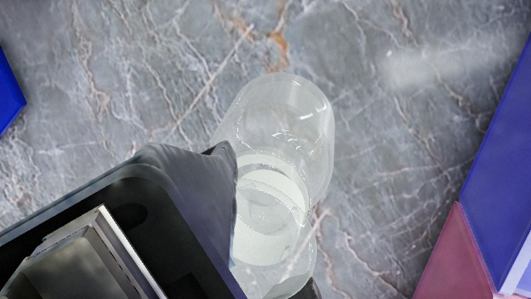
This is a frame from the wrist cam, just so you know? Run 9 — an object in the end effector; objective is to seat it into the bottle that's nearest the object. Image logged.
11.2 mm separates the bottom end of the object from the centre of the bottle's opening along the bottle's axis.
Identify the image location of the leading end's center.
x=268, y=203
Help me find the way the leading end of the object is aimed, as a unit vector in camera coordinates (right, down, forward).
[0.27, -0.41, 0.87]
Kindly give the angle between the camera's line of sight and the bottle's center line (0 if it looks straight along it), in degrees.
26
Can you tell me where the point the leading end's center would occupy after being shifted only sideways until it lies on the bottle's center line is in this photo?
x=253, y=216
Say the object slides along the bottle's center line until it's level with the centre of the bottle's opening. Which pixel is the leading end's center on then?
x=272, y=188
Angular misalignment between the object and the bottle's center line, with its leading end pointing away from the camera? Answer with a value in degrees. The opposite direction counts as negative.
-6
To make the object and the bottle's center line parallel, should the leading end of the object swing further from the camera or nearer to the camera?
Further
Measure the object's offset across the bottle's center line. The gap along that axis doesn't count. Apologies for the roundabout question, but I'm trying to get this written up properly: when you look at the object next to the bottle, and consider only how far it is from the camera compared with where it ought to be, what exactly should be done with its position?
Move it farther from the camera
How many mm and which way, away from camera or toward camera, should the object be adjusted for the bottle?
5 mm away from the camera.
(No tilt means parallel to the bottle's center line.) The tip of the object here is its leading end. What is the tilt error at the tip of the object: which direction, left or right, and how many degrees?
Right, 8°
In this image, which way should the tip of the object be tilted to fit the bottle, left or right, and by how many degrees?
Left, 8 degrees
